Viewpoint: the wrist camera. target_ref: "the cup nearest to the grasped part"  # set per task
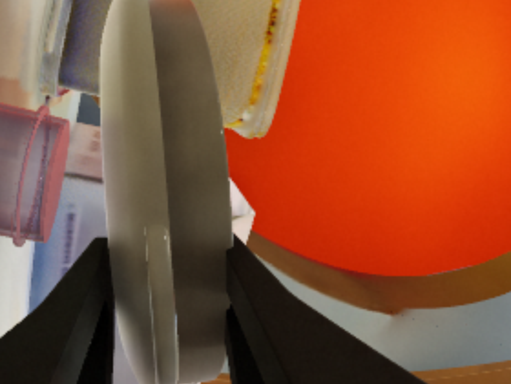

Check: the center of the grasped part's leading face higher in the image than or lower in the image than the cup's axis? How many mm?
0 mm
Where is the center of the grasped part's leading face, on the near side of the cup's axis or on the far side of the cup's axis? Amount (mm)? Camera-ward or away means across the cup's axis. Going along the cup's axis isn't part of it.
Unclear from this view: somewhere between 18 mm to the near side and 7 mm to the far side. A closer look or another angle would help.
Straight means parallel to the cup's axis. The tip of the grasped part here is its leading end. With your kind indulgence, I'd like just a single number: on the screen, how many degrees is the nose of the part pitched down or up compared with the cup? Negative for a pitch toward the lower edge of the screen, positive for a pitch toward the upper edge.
-14°
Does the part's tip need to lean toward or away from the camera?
It needs to lean toward the camera.
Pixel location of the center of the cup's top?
(57, 181)
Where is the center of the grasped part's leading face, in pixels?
(112, 193)
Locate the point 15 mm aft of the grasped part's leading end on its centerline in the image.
(157, 190)
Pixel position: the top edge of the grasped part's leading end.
(103, 34)
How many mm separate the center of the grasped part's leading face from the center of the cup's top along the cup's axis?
18 mm
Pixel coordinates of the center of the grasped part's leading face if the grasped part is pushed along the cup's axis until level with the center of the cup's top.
(58, 183)
